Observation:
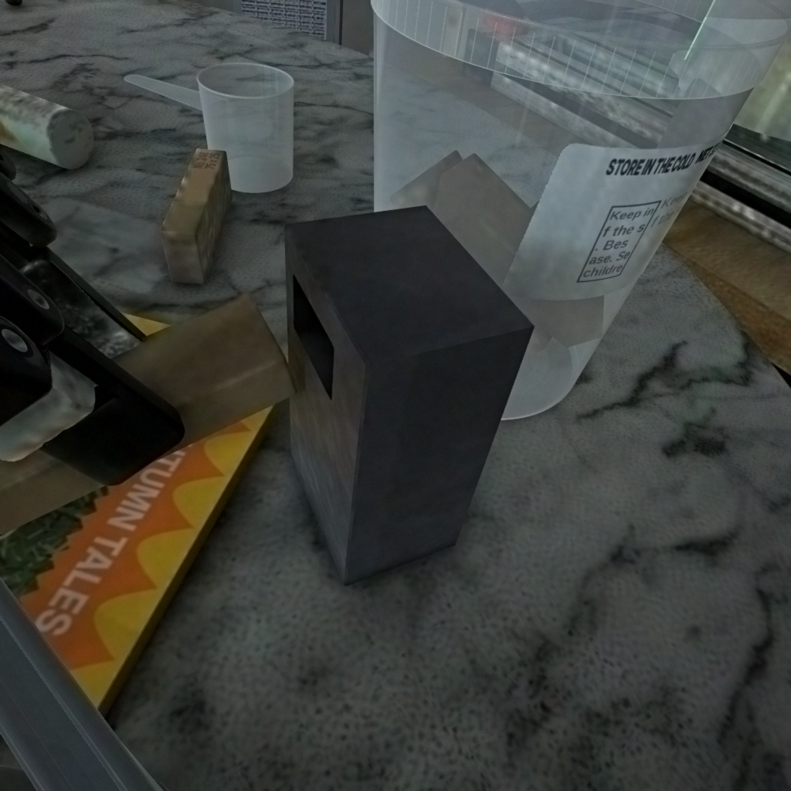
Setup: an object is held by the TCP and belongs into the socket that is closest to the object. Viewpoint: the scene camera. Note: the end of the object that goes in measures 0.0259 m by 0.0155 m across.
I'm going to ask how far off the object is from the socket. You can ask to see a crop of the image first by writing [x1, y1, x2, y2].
[0, 120, 470, 590]
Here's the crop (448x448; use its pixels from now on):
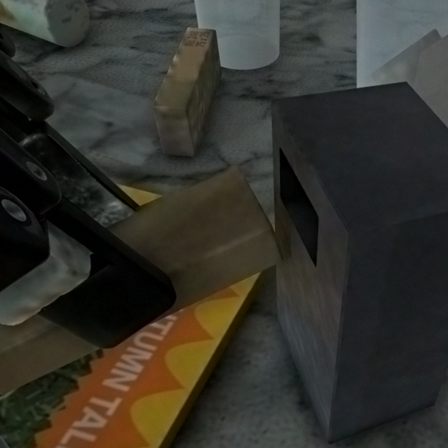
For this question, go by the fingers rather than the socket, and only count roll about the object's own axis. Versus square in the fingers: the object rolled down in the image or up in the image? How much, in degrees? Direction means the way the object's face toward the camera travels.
8° down
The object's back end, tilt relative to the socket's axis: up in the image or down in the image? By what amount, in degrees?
12° down
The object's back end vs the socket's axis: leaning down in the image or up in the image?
down
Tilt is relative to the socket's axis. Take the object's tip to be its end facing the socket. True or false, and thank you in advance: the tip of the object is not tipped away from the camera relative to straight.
True
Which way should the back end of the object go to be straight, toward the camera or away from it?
Toward the camera, by 7°.
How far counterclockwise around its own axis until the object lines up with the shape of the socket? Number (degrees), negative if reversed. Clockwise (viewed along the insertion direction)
4
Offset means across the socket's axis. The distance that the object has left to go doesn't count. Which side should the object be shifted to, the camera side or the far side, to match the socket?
The camera side, 20.6 mm.
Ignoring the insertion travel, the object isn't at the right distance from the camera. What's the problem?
It's too far from the camera.
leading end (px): (261, 211)
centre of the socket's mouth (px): (297, 206)
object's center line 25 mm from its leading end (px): (171, 250)
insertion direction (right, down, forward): [0.90, -0.23, 0.36]
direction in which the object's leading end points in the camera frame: [0.88, -0.42, 0.22]
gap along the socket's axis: 4.7 mm
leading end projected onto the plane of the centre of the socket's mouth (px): (278, 208)
